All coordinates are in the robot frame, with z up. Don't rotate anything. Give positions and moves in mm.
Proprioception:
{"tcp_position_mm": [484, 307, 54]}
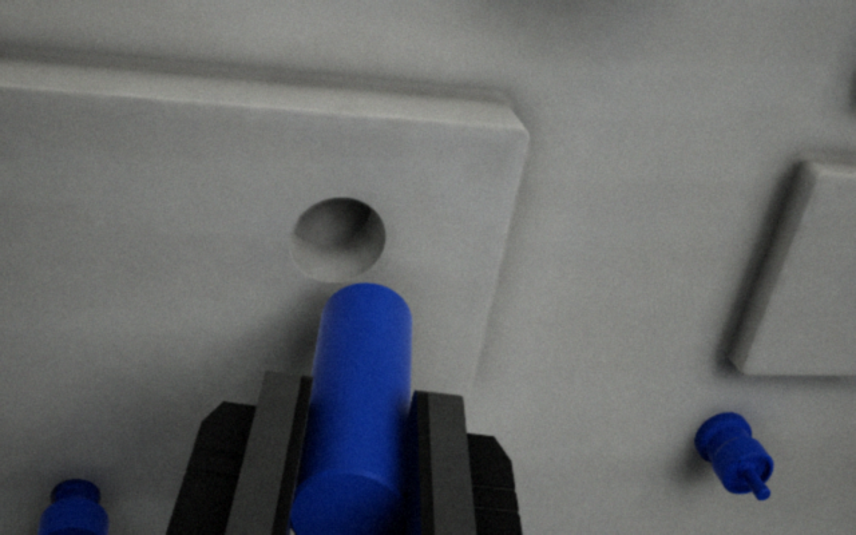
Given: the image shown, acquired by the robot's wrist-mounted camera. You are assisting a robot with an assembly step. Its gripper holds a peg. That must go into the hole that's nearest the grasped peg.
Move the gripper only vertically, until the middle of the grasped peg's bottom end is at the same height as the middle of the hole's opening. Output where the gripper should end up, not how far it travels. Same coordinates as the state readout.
[484, 307, 43]
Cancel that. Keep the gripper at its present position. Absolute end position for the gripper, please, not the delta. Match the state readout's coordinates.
[484, 307, 54]
